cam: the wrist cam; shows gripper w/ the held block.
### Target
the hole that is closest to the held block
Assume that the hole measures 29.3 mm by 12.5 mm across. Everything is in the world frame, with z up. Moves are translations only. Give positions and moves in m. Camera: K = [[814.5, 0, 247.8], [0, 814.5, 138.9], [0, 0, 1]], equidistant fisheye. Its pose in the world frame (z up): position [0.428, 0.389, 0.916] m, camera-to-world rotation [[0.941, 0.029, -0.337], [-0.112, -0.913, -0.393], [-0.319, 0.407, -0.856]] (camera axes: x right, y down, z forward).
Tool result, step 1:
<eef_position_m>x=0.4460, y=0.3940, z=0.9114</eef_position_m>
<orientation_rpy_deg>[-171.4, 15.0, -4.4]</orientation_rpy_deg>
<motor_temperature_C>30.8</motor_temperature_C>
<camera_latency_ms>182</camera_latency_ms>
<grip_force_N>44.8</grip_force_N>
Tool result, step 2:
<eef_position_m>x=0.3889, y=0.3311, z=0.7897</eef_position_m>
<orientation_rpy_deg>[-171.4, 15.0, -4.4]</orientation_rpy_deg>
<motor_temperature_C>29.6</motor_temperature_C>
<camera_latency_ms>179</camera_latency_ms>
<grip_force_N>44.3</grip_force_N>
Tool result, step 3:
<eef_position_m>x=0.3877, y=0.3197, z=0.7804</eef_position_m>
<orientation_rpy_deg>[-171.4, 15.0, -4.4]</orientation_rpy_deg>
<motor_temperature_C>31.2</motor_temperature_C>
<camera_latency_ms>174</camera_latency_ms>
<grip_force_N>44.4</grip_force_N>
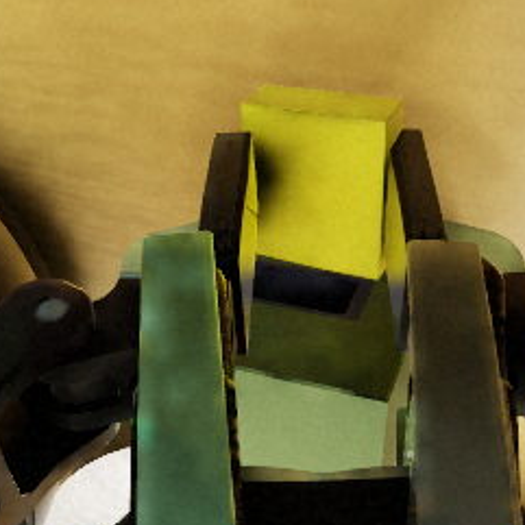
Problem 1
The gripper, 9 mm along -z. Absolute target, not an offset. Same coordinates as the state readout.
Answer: x=0.3877, y=0.3197, z=0.7714
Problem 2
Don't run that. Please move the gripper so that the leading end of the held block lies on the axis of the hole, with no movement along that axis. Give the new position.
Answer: x=0.3789, y=0.3204, z=0.7753
